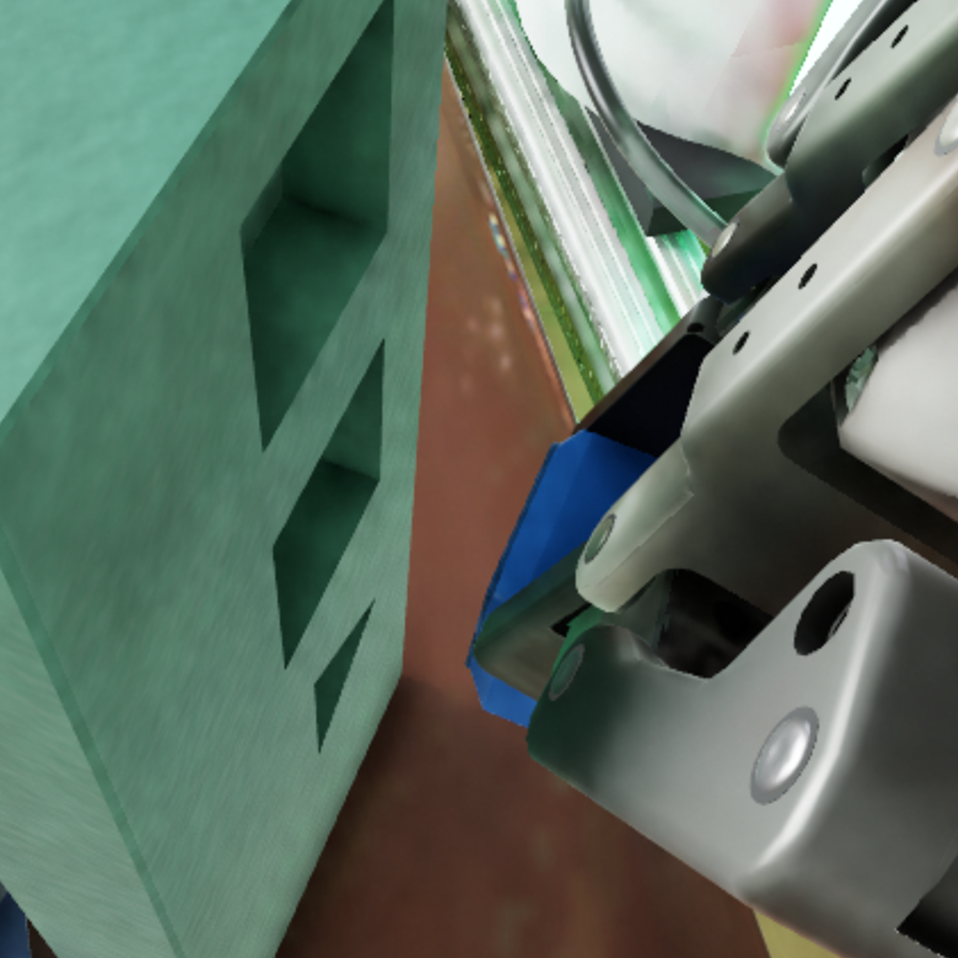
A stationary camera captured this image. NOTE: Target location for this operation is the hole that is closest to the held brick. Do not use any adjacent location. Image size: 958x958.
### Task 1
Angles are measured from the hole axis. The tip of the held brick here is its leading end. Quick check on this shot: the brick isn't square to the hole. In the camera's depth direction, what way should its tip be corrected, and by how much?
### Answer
Away from the camera, 2°

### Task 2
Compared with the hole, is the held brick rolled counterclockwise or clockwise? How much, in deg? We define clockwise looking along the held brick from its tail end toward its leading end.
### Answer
1° clockwise

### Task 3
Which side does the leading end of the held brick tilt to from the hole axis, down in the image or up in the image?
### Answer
up

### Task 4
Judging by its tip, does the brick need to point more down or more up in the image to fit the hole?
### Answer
down

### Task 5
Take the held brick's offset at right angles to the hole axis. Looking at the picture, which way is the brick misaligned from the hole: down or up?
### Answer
Up

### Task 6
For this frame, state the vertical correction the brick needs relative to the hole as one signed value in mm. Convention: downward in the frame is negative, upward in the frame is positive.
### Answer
-2.3 mm

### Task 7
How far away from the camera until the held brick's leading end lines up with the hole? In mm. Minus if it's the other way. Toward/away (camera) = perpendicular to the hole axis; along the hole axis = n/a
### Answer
3.0

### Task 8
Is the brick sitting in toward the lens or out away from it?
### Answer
in

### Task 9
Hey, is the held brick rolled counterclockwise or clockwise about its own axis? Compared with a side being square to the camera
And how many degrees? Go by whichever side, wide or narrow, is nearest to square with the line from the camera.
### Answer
31° clockwise
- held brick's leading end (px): (507, 555)
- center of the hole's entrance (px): (333, 509)
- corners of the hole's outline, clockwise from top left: (384, 335), (380, 480), (284, 671), (272, 547)
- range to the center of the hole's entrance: 20.2 cm
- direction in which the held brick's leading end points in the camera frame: [-0.92, -0.38, 0.06]
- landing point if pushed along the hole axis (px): (334, 492)
